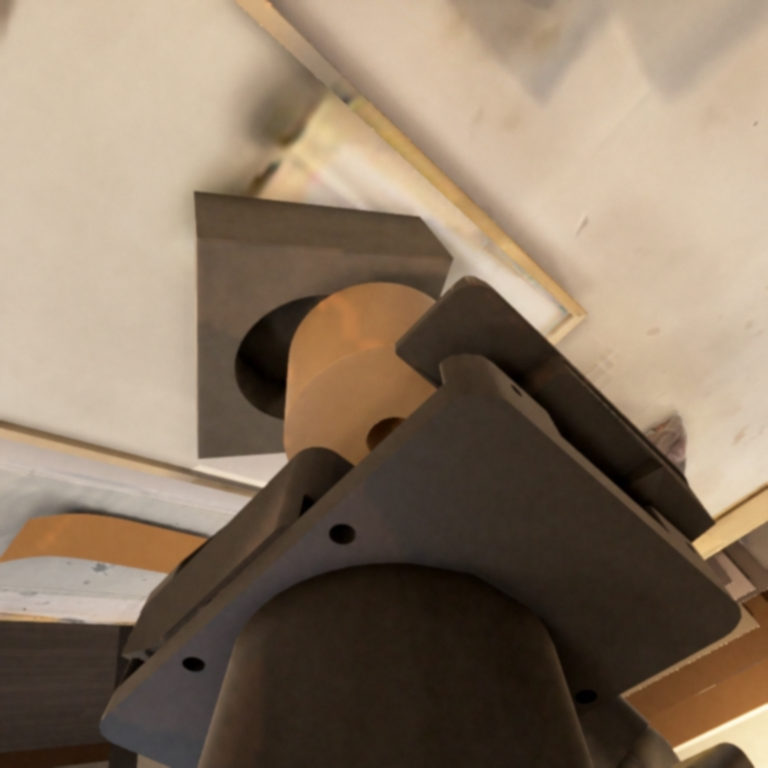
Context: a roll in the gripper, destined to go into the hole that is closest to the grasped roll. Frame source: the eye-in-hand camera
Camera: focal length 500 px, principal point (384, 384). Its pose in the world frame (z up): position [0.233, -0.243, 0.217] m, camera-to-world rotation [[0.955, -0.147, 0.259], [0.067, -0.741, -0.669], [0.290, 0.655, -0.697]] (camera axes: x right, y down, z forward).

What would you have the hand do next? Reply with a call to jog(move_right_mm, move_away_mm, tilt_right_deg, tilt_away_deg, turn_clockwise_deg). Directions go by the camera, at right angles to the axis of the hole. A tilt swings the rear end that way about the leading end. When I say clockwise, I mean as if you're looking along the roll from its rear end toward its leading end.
jog(-22.5, 5.8, 7, 12, 0)
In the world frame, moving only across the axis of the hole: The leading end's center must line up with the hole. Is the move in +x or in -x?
-x
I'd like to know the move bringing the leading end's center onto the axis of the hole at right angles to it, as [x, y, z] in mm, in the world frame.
[-19.8, -12.0, 0.0]
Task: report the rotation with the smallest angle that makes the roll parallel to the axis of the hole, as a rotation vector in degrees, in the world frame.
[9, 10, 0]
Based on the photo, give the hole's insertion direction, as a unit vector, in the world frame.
[0.00, 0.00, -1.00]
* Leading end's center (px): (376, 363)
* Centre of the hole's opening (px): (318, 364)
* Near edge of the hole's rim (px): (290, 301)
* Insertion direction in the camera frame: [-0.29, -0.66, 0.70]
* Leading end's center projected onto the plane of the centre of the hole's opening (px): (364, 336)
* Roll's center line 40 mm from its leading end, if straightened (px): (408, 436)
